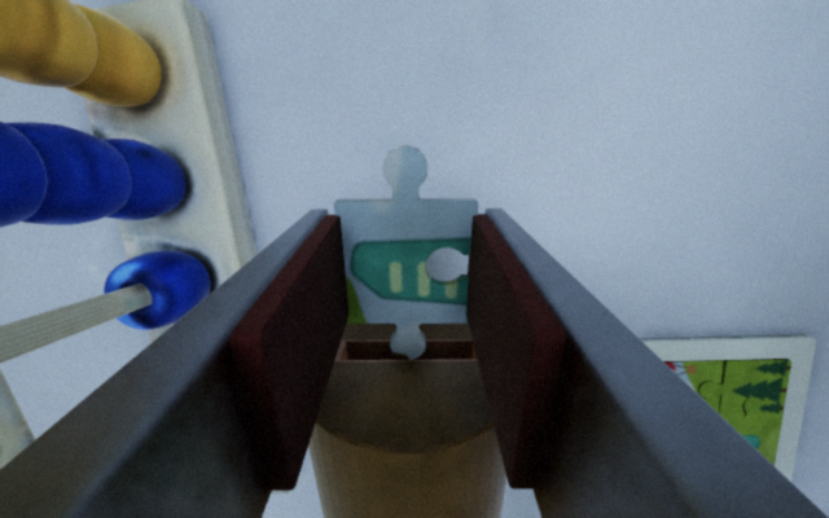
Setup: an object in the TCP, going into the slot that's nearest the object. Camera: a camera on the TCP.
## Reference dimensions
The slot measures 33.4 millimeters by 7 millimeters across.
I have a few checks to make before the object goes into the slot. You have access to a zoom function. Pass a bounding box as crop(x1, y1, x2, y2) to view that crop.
crop(260, 100, 570, 410)
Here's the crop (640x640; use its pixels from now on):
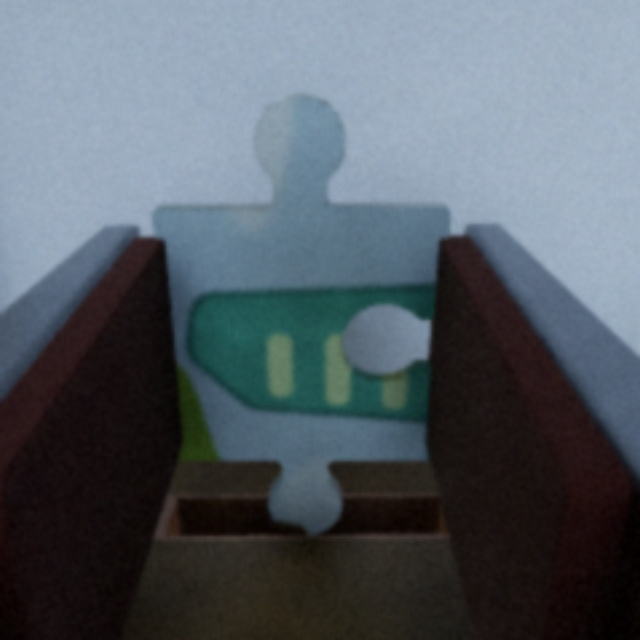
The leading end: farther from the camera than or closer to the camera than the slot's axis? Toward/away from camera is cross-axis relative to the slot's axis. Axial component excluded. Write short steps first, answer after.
Leading end at (305, 530), slot at (307, 515)
Gap along the axis ≈ 0.6 mm
Pushed straight in, it lands at (306, 534)
Its miss has a component of 18.4 px closer to the camera
Scale that way ≈ 5.63 px/mm
Offset = 18.4 / 5.63 = 3.3 mm
Final answer: Closer
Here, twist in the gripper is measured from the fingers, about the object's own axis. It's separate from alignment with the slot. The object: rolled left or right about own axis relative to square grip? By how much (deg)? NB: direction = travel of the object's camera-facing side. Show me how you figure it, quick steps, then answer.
Across its leading end, its midline runs from (278, 530) to (333, 530)
Square in the fingers, that would run from (278, 530) to (333, 530)
So it's rolled about 0°
Final answer: 0°
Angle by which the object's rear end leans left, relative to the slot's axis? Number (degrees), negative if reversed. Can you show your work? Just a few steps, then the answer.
Leading end at (305, 530)
30 mm back along its center line: (302, 291)
If it were straight, that would be at (299, 295)
The difference has a component of 3.4 px right
At about 10.01 px/mm, that's 3.4 / 10.01 = 0.3 mm
Its rear end leans asin(0.3 / 30) = 1° that way, so its leading end points left
Final answer: -1
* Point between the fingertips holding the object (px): (303, 340)
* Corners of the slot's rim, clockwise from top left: (175, 498), (440, 496), (449, 534), (164, 536)
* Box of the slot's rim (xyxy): [164, 496, 449, 536]
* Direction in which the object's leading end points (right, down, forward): [0.00, 0.92, 0.40]
